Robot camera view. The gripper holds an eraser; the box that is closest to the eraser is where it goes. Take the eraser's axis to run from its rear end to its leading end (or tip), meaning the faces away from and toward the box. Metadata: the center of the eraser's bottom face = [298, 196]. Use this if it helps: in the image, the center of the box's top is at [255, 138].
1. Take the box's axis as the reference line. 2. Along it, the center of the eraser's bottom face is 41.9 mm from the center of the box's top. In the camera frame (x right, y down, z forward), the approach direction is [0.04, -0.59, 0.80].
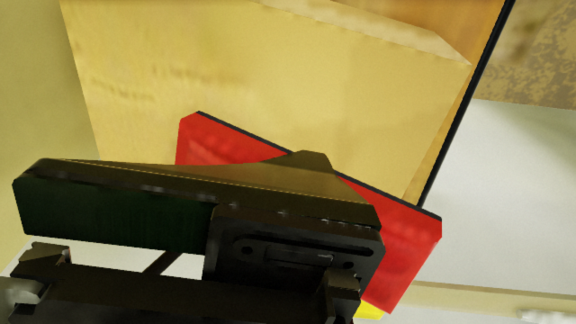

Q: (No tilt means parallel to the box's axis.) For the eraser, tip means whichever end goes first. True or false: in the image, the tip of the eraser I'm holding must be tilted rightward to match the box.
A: False
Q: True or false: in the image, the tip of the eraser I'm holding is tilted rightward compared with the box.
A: True
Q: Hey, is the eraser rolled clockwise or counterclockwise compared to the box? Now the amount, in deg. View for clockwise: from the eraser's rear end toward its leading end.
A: 0 deg
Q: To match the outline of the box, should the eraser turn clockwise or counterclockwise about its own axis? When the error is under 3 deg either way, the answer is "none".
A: none
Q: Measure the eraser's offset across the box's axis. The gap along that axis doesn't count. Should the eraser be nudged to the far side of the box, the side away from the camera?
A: No
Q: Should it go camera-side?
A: Yes.
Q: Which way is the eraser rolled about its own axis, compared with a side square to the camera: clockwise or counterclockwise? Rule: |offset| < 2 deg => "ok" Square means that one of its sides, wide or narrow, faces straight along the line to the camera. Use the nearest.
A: Counterclockwise
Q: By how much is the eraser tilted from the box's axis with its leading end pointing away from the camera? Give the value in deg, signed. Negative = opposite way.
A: +8
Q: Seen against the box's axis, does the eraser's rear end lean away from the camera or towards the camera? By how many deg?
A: Towards, 8 deg
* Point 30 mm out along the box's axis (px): [249, 165]
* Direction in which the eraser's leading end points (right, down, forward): [0.38, -0.40, 0.83]
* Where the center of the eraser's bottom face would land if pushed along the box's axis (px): [299, 155]
